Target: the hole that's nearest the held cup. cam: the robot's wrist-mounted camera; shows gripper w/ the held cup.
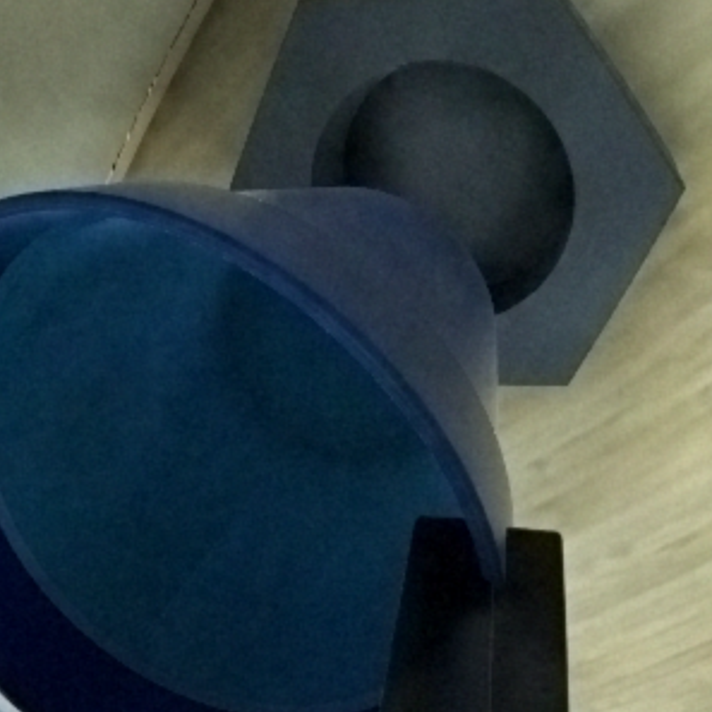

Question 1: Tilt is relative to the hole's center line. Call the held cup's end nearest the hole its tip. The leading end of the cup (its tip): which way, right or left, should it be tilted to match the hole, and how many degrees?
Right, 2°
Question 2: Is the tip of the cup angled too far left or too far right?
Too far left
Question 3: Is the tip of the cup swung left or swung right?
It's swung left.
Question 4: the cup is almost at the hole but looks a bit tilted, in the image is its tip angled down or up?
its tip is angled down.
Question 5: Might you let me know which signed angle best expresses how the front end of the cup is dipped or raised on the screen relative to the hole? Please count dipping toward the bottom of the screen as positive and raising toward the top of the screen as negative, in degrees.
+7°
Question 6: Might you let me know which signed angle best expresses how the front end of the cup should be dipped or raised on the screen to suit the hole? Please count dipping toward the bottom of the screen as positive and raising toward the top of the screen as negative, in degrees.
-7°
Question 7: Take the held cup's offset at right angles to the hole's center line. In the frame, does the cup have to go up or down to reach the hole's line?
It has to go up in the frame.
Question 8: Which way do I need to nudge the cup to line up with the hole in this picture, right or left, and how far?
Right, 8 mm
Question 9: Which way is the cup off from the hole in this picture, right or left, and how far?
Left, 8 mm
